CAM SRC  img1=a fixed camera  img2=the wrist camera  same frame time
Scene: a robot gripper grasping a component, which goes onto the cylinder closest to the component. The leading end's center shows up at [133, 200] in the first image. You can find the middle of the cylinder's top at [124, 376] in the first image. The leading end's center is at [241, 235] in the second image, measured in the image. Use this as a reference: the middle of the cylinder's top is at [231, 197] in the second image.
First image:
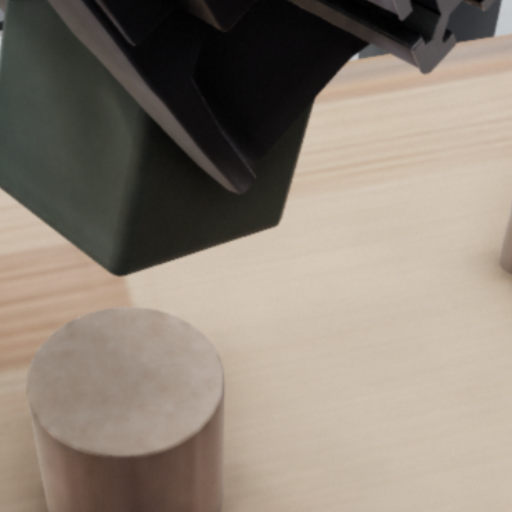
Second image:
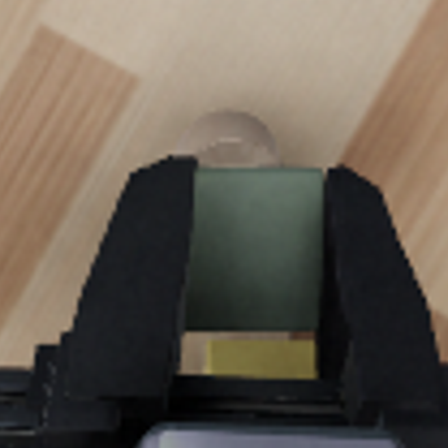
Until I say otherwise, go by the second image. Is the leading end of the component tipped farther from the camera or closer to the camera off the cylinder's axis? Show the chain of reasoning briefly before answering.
If it were straight, the component would be seen about 22° from end-on
It's seen about 6° from end-on
Its rear end leans 22 - 6 = 16° closer to the camera, so its leading end points farther from the camera
Final answer: farther

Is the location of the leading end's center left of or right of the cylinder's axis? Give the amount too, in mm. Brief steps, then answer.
Leading end at [241, 235], cylinder at [231, 197]
Gap along the axis ≈ 31.7 mm
Pushed straight on, it lands at [233, 184]
Its miss has a component of 3.6 px right
Scale that way ≈ 4.19 px/mm
Offset = 3.6 / 4.19 = 0.9 mm
Final answer: right, 0.9 mm

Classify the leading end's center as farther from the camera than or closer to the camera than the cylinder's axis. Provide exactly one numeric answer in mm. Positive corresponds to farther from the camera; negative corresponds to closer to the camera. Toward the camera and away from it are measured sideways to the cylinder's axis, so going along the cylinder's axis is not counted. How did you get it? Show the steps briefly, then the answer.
The second image: leading end at [241, 235], cylinder at [231, 197]
The first image: leading end at [133, 200], cylinder at [124, 376]
Let g be the gap along the axis, d the offset away from the second image's camera, and s the offset to the right in the second image
s ≈ 0.9 mm
In the second image it looks 7.9 mm out along the axis: 0.34 g + 0.94 d - 0.01 s = 7.9
In the first image it looks 21.9 mm out along the axis: 0.65 g - 0.56 d - 0.52 s = 21.9
Solving: g = 31.8 mm, d = -3.1 mm
Final answer: -3.1

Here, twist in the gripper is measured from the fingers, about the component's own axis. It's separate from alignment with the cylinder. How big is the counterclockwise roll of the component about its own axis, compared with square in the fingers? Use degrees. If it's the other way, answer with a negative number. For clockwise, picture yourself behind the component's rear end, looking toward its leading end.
2
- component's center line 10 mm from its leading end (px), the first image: [146, 129]
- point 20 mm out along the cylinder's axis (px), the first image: [117, 277]
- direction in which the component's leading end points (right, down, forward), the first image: [-0.16, 0.84, 0.52]
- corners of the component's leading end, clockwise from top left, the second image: [178, 163], [307, 166], [304, 308], [173, 307]
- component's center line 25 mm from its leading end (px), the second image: [248, 249]
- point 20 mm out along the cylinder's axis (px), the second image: [236, 228]
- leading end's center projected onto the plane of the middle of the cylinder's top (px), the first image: [143, 365]
